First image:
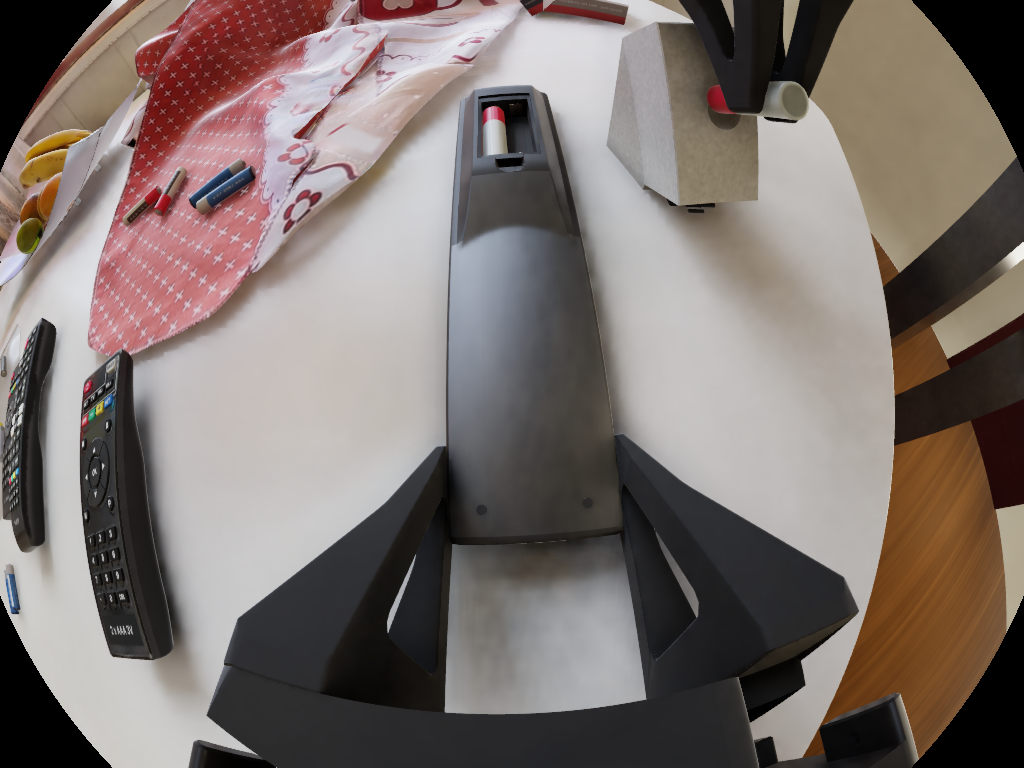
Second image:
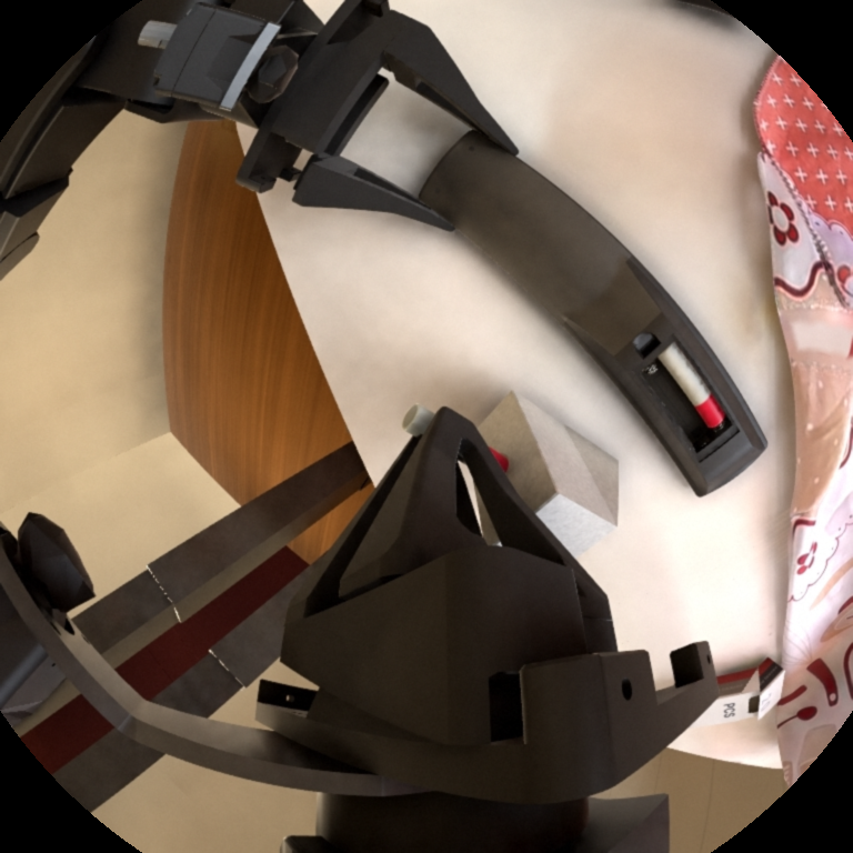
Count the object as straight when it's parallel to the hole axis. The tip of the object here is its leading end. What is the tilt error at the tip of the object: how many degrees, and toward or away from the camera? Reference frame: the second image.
4° away from the camera
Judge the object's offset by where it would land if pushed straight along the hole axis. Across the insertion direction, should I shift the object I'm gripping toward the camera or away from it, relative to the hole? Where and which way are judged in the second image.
I should shift it away from the camera.
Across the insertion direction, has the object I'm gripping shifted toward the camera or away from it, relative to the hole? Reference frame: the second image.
It has shifted toward the camera.
